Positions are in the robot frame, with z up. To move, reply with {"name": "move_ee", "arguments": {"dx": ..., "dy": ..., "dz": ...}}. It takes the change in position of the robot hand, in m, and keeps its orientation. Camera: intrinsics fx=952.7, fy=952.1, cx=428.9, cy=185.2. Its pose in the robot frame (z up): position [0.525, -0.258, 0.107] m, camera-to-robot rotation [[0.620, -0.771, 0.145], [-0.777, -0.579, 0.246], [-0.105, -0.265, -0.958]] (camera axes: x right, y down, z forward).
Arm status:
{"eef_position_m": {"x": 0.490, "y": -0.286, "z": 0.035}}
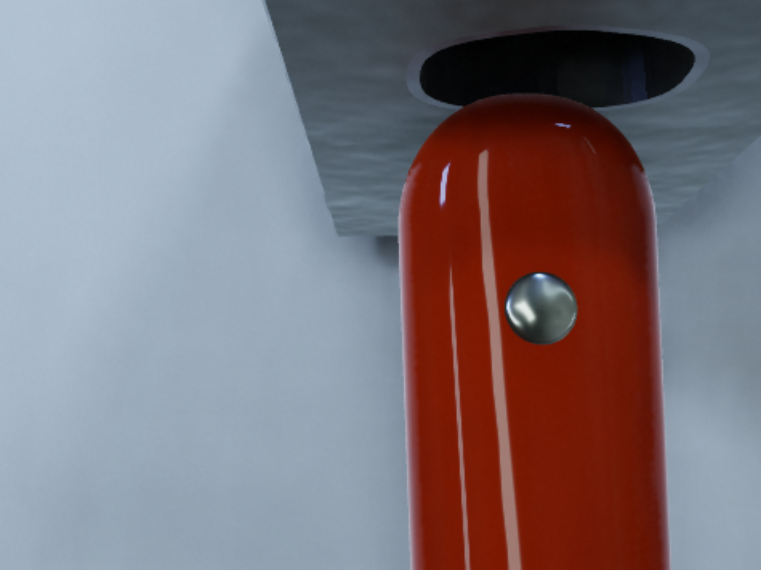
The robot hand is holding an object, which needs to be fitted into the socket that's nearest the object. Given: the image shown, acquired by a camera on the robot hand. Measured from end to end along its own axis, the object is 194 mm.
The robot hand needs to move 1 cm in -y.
{"name": "move_ee", "arguments": {"dx": 0.000, "dy": -0.010, "dz": 0.000}}
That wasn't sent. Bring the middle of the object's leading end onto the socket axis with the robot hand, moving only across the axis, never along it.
{"name": "move_ee", "arguments": {"dx": 0.002, "dy": -0.002, "dz": 0.002}}
